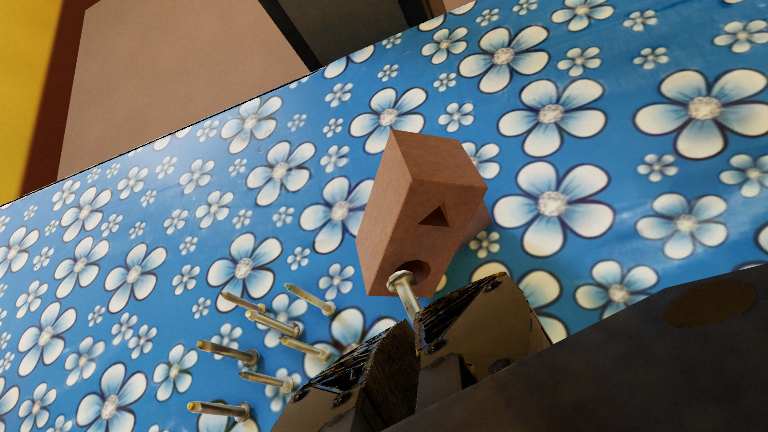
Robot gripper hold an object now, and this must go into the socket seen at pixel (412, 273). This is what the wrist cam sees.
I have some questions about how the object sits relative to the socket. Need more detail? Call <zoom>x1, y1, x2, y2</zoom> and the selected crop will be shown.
<zoom>330, 180, 480, 330</zoom>
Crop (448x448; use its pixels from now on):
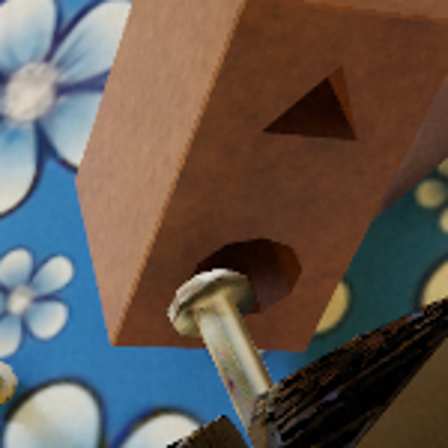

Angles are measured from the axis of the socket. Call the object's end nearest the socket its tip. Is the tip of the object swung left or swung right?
It's swung left.

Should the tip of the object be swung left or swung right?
It should be swung right.

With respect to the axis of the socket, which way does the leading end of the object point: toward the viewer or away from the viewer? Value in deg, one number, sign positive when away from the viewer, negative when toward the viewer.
-7

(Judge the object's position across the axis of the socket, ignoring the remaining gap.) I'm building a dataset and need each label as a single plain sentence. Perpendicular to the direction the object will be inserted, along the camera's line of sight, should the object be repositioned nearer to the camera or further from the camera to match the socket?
It should be repositioned further from the camera.

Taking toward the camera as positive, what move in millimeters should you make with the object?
-11.4 mm
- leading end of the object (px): [204, 288]
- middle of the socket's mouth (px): [245, 278]
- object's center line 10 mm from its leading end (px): [233, 350]
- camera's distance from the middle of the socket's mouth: 18.9 cm
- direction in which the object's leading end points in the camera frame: [-0.34, -0.68, 0.65]
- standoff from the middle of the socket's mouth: 9.0 mm
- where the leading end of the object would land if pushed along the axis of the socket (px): [190, 239]
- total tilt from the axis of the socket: 10°
